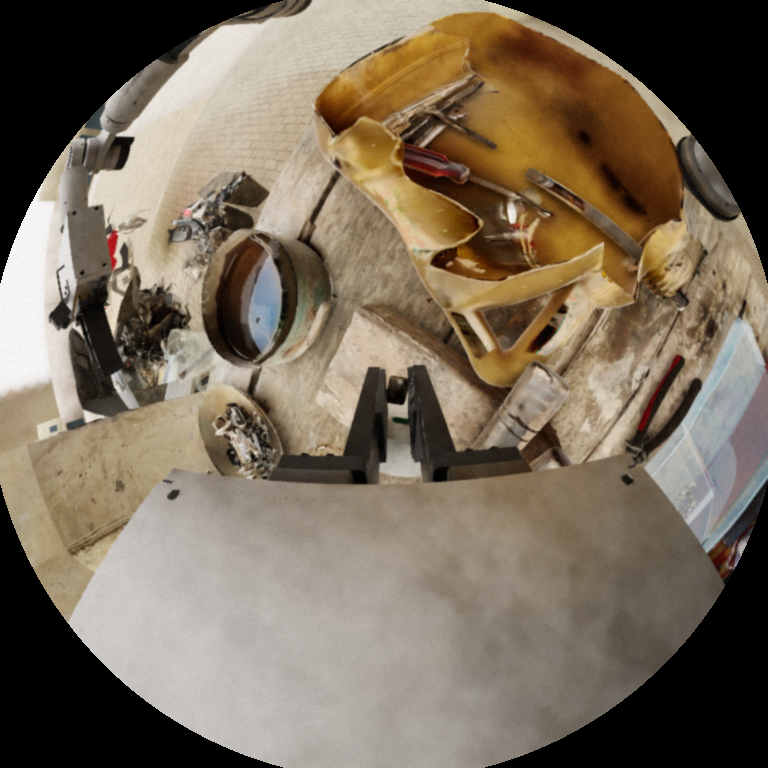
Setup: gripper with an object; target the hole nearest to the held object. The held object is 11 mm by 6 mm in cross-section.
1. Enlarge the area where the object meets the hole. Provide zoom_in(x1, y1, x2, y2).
zoom_in(330, 360, 430, 460)
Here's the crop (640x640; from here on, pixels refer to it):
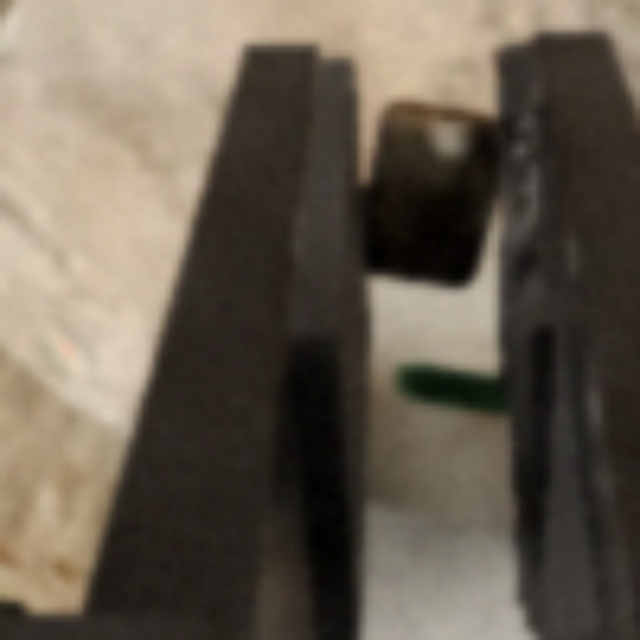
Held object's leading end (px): [413, 273]
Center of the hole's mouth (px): [471, 390]
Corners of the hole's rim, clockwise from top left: [403, 362], [536, 383], [542, 418], [404, 397]
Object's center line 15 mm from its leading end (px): [446, 124]
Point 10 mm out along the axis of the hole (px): [493, 290]
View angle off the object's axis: 58°
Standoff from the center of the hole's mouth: 11 mm
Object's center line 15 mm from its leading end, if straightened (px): [444, 111]
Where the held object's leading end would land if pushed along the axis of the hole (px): [391, 385]

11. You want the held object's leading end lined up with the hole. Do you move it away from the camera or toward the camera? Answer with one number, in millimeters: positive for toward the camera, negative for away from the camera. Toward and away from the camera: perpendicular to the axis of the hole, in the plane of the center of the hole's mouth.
-2

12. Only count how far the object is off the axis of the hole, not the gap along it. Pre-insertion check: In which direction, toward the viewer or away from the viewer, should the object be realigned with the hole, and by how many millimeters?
Away from the viewer, 2 mm

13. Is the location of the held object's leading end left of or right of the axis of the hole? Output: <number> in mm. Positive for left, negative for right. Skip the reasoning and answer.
+7

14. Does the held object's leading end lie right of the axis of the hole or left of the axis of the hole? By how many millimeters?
Left, 7 mm

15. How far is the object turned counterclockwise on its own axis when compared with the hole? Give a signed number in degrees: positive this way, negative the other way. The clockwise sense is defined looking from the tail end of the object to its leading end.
+1

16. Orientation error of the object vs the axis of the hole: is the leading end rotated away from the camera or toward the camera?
Away
